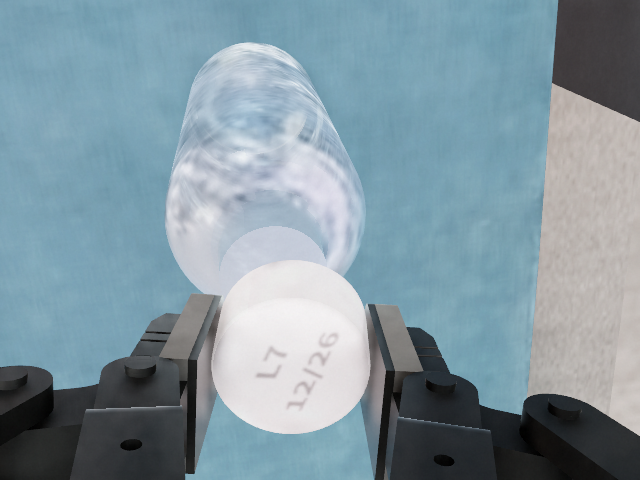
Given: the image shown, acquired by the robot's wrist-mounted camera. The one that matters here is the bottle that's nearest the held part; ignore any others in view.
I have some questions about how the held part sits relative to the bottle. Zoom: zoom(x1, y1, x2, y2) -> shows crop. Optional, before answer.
zoom(180, 180, 460, 460)
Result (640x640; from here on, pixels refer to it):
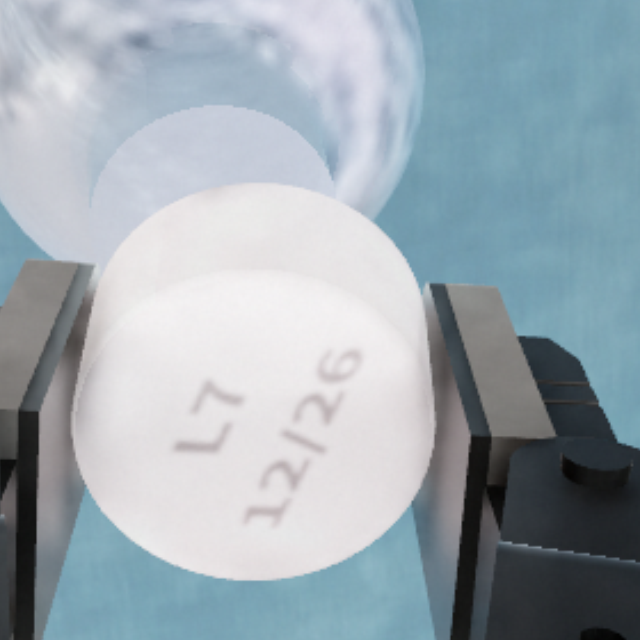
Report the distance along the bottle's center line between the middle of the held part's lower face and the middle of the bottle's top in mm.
17.0 mm
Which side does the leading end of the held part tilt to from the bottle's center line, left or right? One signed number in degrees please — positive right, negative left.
+6
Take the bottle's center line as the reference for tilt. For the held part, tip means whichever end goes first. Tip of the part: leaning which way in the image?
Right
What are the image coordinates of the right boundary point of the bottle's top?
(338, 200)
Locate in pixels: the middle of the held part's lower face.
(258, 333)
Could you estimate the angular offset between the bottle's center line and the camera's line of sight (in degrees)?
27 deg
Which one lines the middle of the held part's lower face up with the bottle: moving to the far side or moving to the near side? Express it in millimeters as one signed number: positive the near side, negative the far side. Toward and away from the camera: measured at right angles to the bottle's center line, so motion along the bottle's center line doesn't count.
+4.1
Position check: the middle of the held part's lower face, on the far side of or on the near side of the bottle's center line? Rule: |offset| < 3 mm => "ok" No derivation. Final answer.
Far side
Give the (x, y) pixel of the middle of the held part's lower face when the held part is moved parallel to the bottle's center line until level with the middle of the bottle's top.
(244, 251)
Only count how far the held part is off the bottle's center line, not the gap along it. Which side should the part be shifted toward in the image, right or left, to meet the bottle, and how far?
Left, 2.5 mm
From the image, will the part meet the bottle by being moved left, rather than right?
Yes
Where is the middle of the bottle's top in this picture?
(215, 221)
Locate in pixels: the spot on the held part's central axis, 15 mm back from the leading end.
(255, 420)
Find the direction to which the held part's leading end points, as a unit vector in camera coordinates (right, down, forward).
[-0.02, -0.39, 0.92]
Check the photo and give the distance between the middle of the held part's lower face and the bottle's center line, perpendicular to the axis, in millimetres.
4.8 mm
